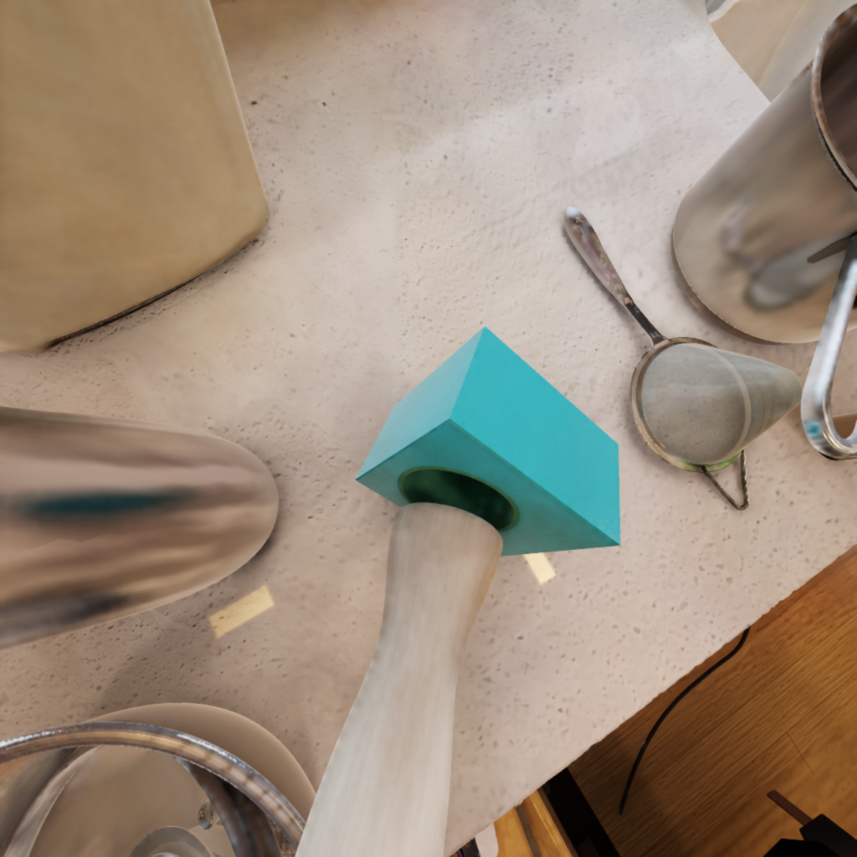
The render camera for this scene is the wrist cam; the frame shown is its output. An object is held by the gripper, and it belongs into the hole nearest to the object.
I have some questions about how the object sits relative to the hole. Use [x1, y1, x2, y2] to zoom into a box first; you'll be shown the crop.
[140, 387, 610, 857]
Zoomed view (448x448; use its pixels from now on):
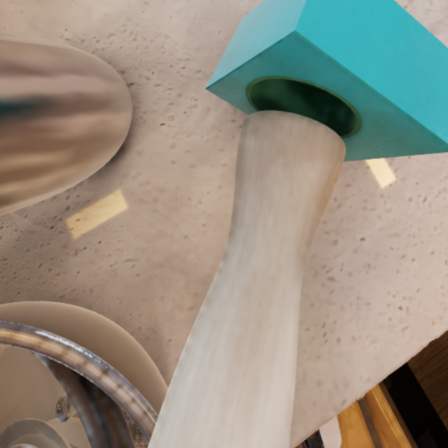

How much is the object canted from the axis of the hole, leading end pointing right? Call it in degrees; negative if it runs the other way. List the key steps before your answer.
Leading end at (294,132)
50 mm back along its center line: (260,269)
If it were straight, that would be at (253,266)
The difference has a component of 8.0 px right
At about 2.96 px/mm, that's 8.0 / 2.96 = 2.7 mm
Its rear end leans asin(2.7 / 50) = 3° that way, so its leading end points left
=> -3

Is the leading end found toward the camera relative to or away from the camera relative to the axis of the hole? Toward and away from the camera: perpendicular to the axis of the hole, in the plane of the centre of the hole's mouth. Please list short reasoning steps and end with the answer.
Leading end at (294,132), hole at (301,110)
Gap along the axis ≈ 6.9 mm
Pushed straight in, it lands at (298,118)
Its miss has a component of 8.0 px away from the camera
Scale that way ≈ 0.96 px/mm
Offset = 8.0 / 0.96 = 8.3 mm
=> away

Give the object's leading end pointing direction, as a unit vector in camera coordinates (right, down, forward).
[0.27, -0.76, 0.59]
